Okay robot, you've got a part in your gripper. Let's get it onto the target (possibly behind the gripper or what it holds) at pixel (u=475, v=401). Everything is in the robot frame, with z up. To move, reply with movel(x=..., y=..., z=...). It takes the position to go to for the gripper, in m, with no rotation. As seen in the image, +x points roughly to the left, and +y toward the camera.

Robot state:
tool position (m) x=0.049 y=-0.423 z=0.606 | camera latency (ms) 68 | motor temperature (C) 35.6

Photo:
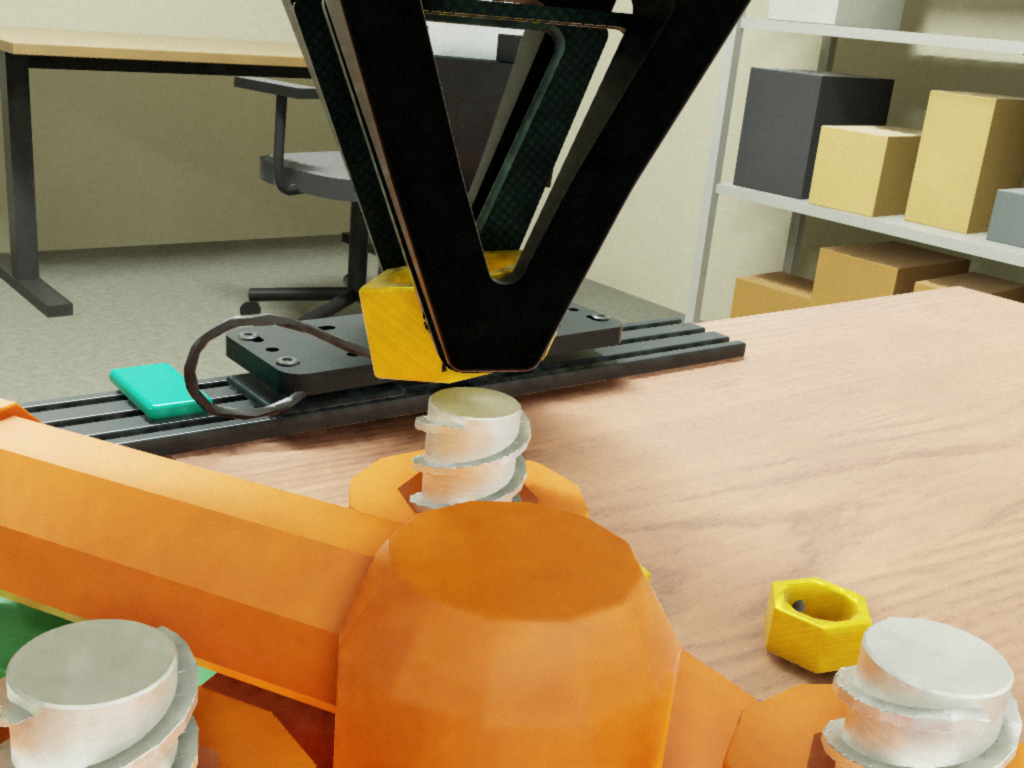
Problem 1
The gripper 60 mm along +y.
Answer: movel(x=0.049, y=-0.363, z=0.606)

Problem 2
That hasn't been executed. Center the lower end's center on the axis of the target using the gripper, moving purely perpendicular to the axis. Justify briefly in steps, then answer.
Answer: Now at x=0.049 y=-0.423 z=0.606
Move by x=-0.002 y=0.006 z=0.000
x: 0.049 - 0.002 = 0.047
y: -0.423 + 0.006 = -0.417
z: 0.606 + 0.000 = 0.606
Answer: movel(x=0.047, y=-0.417, z=0.606)

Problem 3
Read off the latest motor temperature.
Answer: 35.6 C
